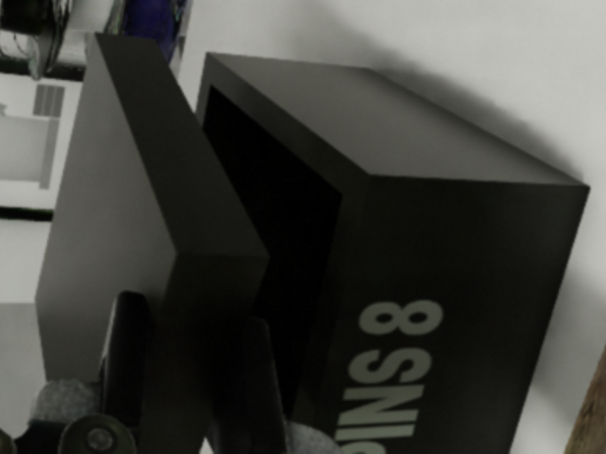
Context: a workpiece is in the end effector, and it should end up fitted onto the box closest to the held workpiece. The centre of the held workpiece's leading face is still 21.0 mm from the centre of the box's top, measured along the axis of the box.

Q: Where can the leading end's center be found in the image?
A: (153, 284)
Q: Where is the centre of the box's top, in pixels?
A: (235, 275)
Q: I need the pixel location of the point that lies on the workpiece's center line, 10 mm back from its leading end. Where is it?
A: (118, 283)
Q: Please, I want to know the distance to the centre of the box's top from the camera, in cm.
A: 23.5 cm
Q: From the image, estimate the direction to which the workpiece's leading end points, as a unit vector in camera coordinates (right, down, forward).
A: [0.94, 0.10, 0.32]
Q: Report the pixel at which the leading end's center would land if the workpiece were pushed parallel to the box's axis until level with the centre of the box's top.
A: (226, 284)
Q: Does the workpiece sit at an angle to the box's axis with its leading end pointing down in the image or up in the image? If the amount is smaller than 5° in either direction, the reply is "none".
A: none
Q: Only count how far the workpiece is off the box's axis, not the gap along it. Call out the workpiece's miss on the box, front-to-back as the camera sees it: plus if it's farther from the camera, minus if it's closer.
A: +6 mm
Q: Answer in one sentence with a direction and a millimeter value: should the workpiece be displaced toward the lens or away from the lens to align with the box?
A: It should be displaced 6 mm toward the lens.
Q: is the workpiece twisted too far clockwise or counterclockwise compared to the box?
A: clockwise
